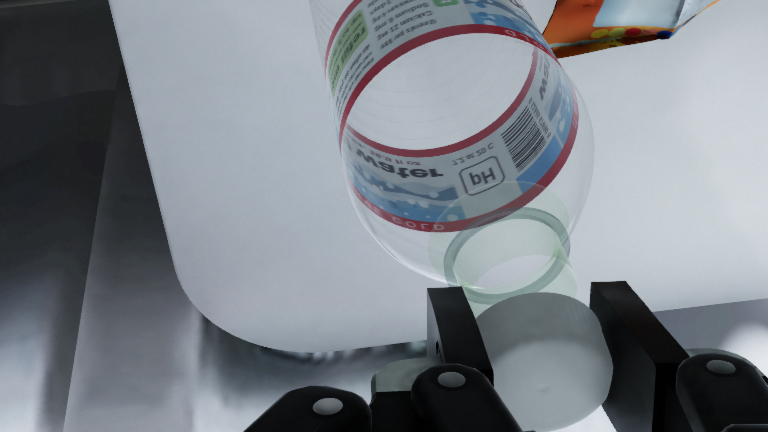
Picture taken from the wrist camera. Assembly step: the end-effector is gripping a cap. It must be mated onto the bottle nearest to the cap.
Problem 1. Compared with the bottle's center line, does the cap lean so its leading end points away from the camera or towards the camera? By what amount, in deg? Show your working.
Leading end at x=531, y=345
10 mm back along its center line: x=541, y=384
If it were straight, that would be at x=546, y=386
The difference has a component of 3.6 px towards the camera
At about 3.14 px/mm, that's 3.6 / 3.14 = 1.1 mm
Its tail end leans asin(1.1 / 10) = 6° that way, so its leading end points away from the camera
So: Away, 6°
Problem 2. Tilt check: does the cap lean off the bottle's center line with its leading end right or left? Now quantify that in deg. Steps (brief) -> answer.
Leading end at x=531, y=345
10 mm back along its center line: x=541, y=384
If it were straight, that would be at x=546, y=386
The difference has a component of 3.6 px left
At about 5.42 px/mm, that's 3.6 / 5.42 = 0.7 mm
Its tail end leans asin(0.7 / 10) = 4° that way, so its leading end points right
So: Right, 4°
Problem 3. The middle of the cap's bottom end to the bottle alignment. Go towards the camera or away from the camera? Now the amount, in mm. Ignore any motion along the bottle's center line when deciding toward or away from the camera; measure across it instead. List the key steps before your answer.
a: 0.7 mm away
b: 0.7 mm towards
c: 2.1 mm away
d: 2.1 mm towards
Leading end at x=531, y=345, bottle at x=507, y=260
Gap along the axis ≈ 25.1 mm
Pushed straight on, it lands at x=498, y=257
Its miss has a component of 6.5 px towards the camera
Scale that way ≈ 3.15 px/mm
Offset = 6.5 / 3.15 = 2.1 mm
So: c
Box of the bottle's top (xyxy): [444, 212, 571, 304]
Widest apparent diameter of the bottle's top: 131 px
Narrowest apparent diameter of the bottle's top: 88 px
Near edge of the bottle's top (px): x=491, y=216
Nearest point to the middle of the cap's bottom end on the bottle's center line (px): x=541, y=348
